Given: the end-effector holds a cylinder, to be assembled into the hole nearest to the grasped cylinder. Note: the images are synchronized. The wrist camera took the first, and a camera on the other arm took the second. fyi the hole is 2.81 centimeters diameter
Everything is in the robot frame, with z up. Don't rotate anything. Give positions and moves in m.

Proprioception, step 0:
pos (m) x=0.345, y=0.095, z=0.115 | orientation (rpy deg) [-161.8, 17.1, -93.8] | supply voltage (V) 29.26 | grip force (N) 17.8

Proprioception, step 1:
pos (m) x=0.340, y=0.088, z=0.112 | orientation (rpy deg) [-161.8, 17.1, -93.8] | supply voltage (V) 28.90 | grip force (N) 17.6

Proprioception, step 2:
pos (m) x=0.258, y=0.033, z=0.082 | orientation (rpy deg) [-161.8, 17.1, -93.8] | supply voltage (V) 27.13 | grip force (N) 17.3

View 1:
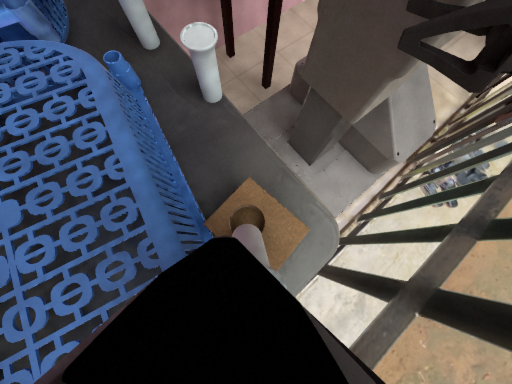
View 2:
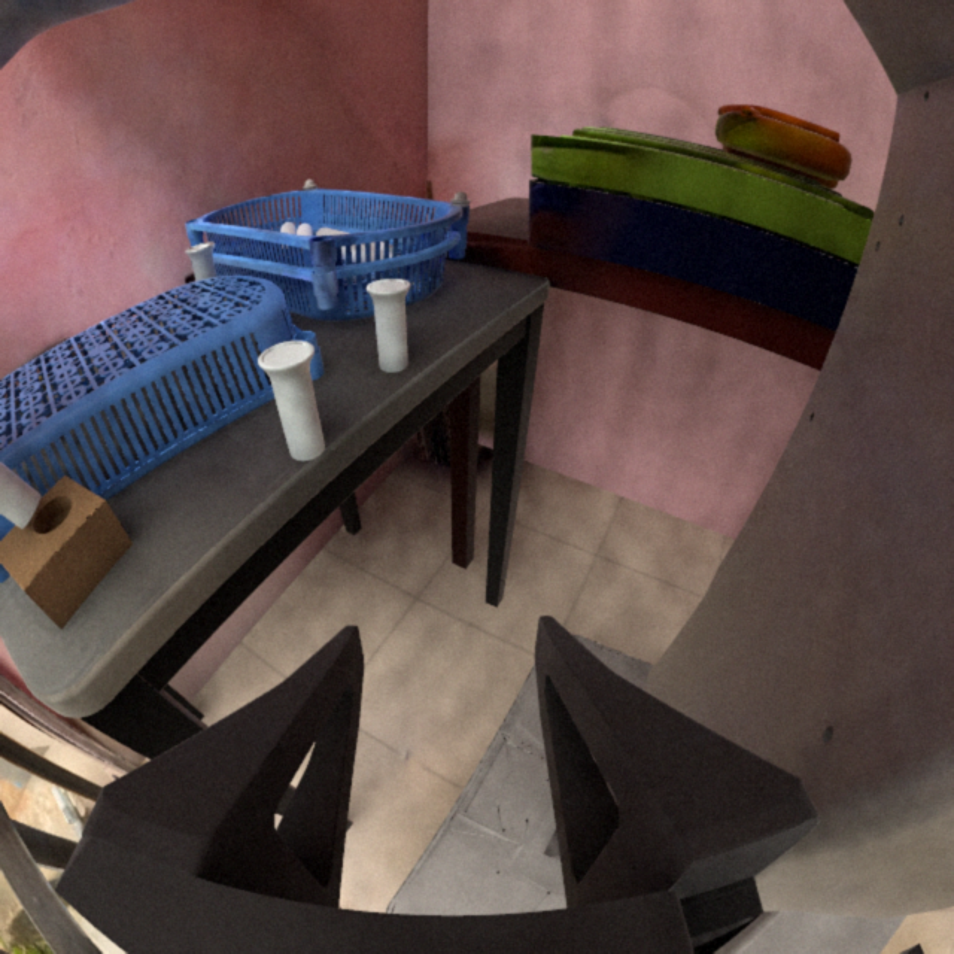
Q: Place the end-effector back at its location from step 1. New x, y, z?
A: x=0.340, y=0.088, z=0.112
